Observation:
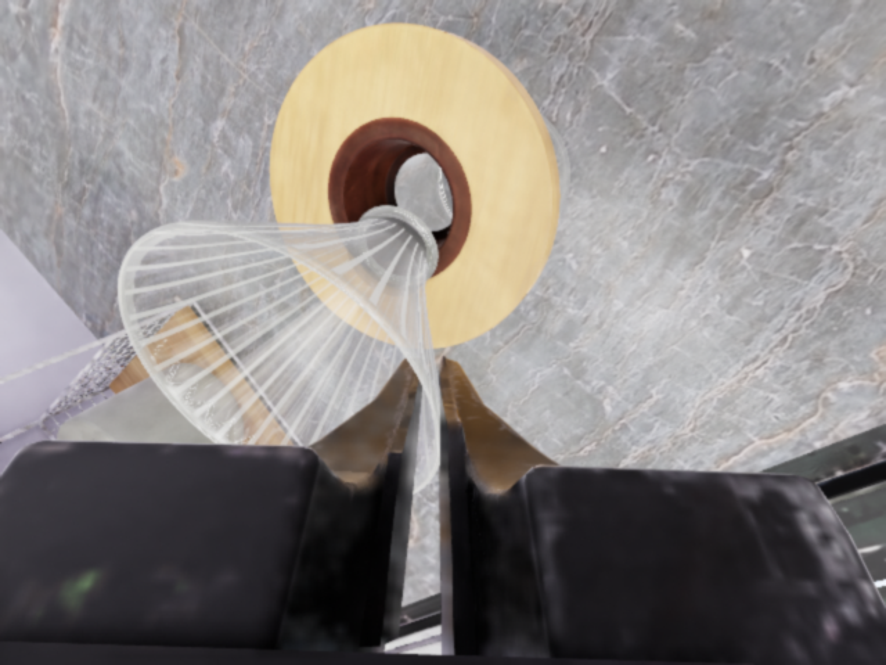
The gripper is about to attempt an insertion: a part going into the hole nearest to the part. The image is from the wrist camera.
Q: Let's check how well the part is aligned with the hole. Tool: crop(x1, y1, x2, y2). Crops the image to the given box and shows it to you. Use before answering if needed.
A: crop(110, 50, 540, 480)
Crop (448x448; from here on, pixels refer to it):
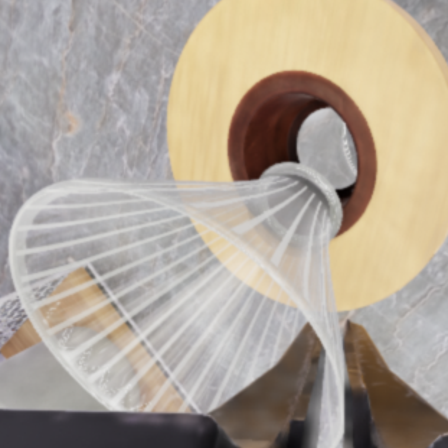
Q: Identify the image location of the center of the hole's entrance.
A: [297, 161]
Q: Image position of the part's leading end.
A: [299, 204]
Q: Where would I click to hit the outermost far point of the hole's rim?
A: [250, 183]
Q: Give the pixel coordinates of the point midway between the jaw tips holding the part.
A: [332, 318]
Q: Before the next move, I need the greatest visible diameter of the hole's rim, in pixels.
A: 132 px
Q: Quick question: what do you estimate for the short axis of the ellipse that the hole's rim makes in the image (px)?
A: 110 px
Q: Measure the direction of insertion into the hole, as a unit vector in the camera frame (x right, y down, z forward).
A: [0.40, -0.37, 0.84]
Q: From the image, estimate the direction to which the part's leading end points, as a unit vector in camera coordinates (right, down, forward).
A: [0.35, -0.60, 0.72]
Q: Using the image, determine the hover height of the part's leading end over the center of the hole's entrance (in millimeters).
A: 8.5 mm
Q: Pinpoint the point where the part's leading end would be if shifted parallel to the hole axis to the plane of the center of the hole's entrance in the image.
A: [310, 199]
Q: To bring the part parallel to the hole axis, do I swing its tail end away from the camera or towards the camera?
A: towards
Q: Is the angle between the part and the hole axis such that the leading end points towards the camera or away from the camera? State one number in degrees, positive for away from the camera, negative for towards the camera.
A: -4
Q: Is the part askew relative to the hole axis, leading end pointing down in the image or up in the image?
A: up
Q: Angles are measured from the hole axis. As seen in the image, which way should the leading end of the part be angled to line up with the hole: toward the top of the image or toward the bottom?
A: bottom
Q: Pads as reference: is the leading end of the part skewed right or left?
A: right
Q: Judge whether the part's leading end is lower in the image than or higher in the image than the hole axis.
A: lower
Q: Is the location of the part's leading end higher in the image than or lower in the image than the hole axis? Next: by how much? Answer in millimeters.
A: lower, 14.3 mm
